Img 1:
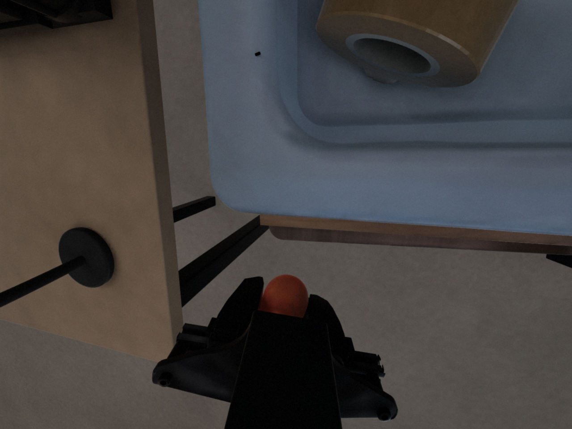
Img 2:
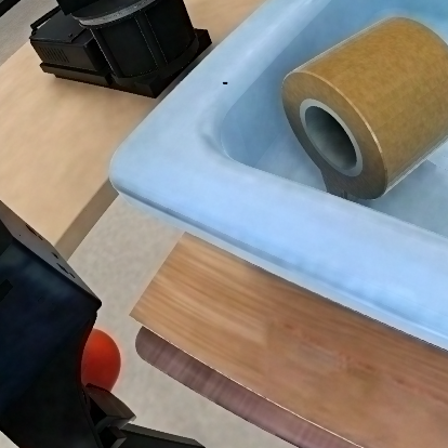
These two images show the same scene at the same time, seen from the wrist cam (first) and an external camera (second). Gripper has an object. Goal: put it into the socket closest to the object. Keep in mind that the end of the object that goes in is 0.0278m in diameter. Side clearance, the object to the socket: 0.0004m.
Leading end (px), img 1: (289, 286)
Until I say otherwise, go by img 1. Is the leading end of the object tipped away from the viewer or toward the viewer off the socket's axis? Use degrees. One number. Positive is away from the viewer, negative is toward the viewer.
-27
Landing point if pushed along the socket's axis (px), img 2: (329, 157)
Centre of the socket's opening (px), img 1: (390, 57)
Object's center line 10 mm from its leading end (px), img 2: (90, 356)
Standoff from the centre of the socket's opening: 11.3 cm
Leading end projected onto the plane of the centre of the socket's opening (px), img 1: (383, 65)
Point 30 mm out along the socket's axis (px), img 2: (267, 184)
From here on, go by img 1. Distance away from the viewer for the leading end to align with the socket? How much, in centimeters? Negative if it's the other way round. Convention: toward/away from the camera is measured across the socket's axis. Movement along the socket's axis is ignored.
-1.2
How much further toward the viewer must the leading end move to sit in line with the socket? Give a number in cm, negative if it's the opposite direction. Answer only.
1.2
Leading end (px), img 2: (100, 338)
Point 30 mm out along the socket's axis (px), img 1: (355, 138)
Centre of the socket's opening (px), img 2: (329, 138)
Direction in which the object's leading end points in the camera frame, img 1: [0.14, -0.69, -0.71]
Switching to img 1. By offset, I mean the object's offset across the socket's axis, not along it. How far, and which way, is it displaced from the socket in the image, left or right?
1 mm left
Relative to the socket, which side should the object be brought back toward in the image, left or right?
Right
